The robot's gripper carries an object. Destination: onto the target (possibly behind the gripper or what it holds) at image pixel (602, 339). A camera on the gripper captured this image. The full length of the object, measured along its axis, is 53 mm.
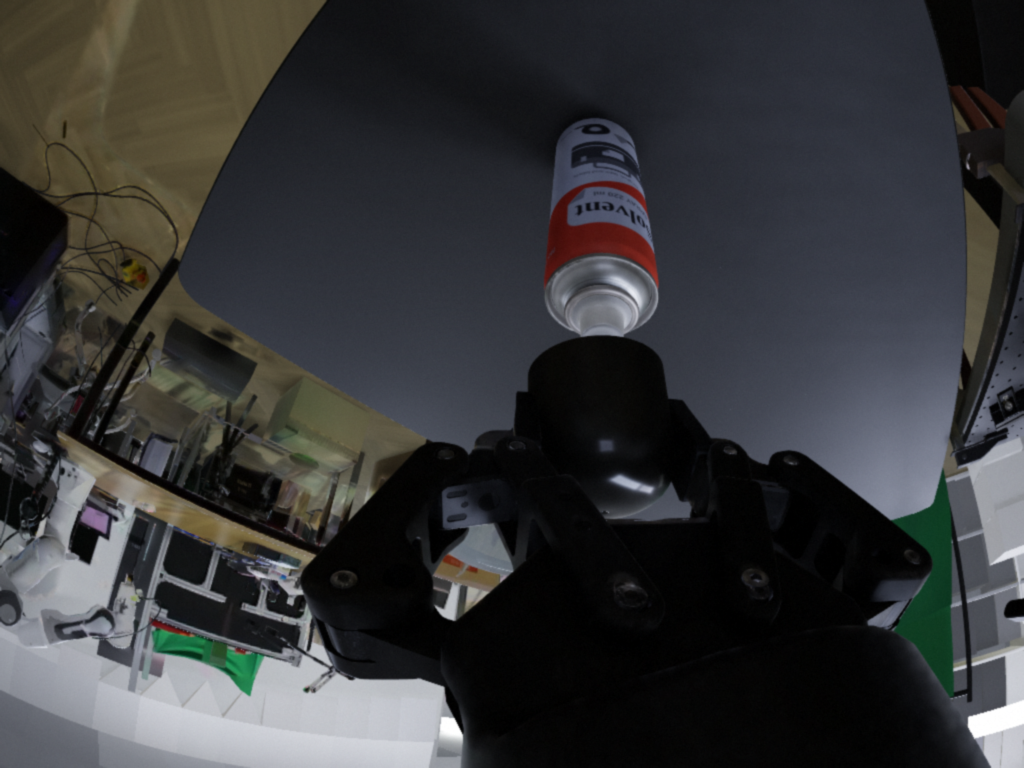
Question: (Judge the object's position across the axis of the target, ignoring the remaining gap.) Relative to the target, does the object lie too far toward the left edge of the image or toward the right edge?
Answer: It lies too far toward the left edge.

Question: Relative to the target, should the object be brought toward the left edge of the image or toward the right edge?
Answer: It should be brought toward the right edge.

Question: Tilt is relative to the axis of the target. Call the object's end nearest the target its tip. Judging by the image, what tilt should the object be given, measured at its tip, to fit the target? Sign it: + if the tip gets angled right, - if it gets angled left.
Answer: 4°

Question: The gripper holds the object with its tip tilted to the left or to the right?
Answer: The tip is tilted to the left.

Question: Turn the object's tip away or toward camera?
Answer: away

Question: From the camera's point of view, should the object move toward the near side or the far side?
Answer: Toward the far side.

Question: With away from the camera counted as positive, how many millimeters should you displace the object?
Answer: 1 mm

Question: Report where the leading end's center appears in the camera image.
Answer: (596, 377)

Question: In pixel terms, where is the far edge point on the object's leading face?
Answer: (595, 410)

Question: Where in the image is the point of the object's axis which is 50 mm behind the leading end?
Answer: (603, 503)

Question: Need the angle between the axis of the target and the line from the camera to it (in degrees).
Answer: 50°

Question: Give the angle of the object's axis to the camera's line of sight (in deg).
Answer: 57°

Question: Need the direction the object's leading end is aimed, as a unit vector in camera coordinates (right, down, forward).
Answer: [0.04, -0.84, 0.54]

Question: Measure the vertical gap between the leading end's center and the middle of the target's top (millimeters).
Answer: 20 mm

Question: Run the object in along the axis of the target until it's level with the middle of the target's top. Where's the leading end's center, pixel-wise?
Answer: (596, 337)

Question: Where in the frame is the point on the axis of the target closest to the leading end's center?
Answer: (602, 379)
